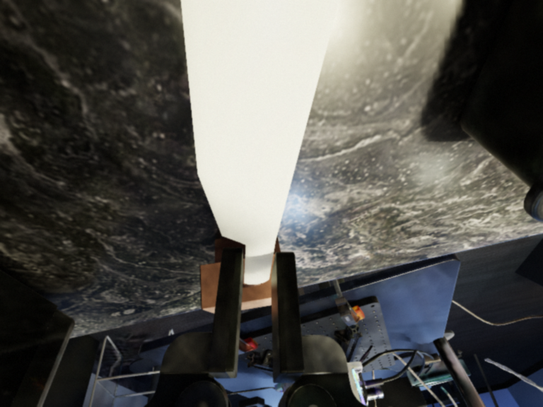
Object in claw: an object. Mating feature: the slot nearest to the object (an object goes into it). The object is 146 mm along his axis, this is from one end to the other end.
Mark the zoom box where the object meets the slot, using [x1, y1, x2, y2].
[210, 240, 310, 340]
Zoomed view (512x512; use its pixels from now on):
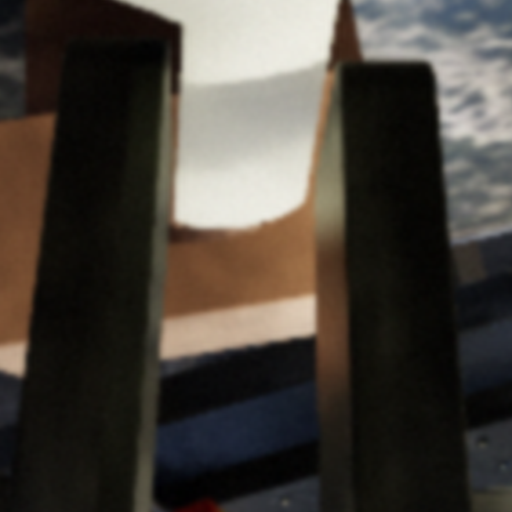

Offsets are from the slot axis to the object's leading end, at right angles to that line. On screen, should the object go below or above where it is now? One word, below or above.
above

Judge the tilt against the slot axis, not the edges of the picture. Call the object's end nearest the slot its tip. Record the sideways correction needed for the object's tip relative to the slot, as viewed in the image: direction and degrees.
Right, 3°

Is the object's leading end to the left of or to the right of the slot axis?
Right

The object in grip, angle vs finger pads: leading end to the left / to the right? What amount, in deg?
Right, 2°

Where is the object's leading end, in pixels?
(240, 220)

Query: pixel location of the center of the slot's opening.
(206, 229)

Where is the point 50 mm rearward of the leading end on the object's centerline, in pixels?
(237, 97)

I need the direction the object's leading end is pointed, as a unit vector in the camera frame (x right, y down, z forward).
[-0.04, 0.44, 0.90]

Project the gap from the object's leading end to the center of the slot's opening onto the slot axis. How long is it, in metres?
Unclear when looking along the axis: probably 0.0050 to 0.0220 m. A look from the side would settle it.

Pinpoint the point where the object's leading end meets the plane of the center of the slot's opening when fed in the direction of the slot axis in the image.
(249, 243)
